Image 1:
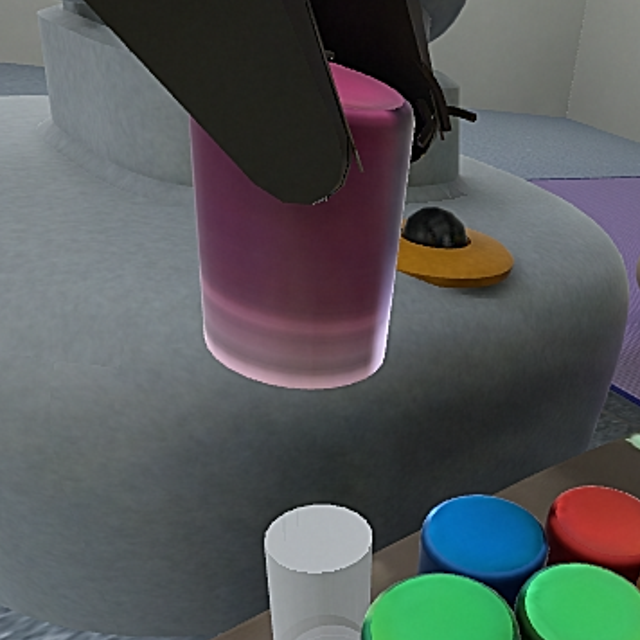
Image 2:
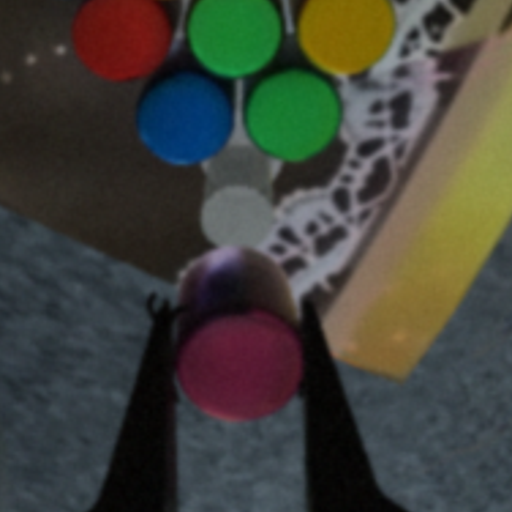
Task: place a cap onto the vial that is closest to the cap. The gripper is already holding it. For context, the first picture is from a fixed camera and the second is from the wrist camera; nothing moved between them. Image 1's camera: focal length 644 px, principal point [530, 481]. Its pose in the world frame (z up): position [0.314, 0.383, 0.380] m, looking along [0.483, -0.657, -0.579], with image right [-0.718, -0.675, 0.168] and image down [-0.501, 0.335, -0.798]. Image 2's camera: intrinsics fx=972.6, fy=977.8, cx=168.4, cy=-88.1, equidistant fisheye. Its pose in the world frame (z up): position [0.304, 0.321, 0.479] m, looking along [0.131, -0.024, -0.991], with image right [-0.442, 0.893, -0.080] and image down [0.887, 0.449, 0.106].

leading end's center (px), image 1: [298, 341]
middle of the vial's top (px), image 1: [320, 536]
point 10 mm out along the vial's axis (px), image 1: [318, 470]
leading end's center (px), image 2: [234, 298]
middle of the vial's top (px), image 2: [237, 219]
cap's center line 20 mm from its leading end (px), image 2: [239, 356]
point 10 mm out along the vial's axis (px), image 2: [236, 244]
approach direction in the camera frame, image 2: [0.08, -0.11, 0.99]
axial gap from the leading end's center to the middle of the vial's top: 25.4 mm
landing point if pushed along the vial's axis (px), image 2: [237, 228]
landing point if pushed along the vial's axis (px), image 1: [307, 532]
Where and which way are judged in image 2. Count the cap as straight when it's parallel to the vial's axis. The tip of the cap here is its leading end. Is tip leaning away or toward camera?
away
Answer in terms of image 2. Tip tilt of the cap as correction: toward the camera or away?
As correction, the tip should be tilted 6° toward the camera.
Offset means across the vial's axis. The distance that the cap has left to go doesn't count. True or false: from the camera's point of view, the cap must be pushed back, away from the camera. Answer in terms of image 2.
False
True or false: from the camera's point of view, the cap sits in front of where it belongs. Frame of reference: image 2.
False
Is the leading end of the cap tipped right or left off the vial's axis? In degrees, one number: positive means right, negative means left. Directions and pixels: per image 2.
-3
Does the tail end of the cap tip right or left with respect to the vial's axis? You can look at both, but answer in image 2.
right
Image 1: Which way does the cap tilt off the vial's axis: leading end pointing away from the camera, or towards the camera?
away
